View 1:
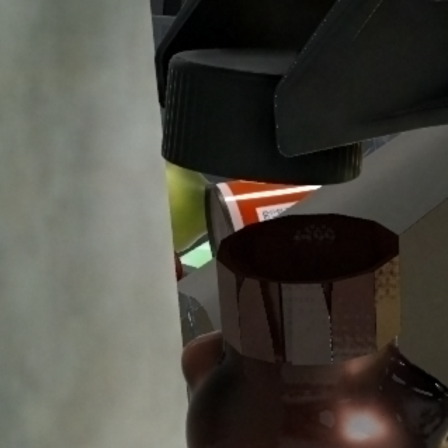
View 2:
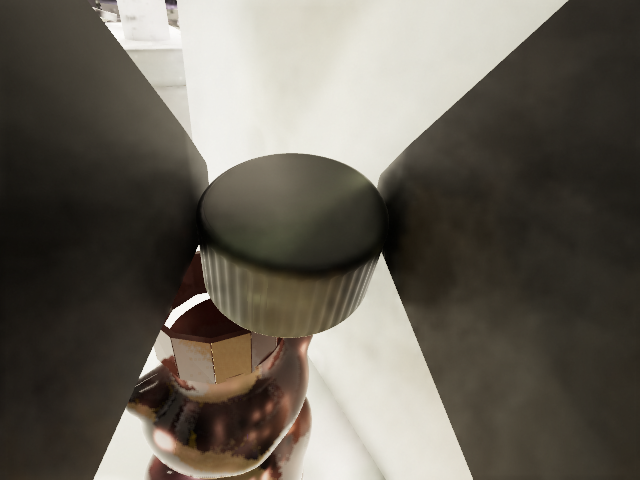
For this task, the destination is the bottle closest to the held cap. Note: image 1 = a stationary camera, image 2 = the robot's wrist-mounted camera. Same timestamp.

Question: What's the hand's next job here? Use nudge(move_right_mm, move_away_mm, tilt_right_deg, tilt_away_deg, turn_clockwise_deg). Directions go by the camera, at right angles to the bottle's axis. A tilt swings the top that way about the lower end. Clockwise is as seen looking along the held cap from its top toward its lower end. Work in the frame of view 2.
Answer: nudge(-17.7, 4.2, 1, 11, 0)
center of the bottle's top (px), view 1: (308, 246)
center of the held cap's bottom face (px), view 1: (259, 165)
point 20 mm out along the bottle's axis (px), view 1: (302, 142)
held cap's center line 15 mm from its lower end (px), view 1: (266, 87)
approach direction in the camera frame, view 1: [0.07, 0.93, 0.36]
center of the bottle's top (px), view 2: (215, 288)
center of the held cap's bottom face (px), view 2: (289, 264)
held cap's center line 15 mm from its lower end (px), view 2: (293, 218)
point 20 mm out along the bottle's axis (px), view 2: (209, 222)
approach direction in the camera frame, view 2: [-0.09, 0.80, 0.59]
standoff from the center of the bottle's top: 10.7 mm
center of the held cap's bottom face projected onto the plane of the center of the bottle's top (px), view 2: (287, 296)
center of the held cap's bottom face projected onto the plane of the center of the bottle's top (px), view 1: (263, 217)
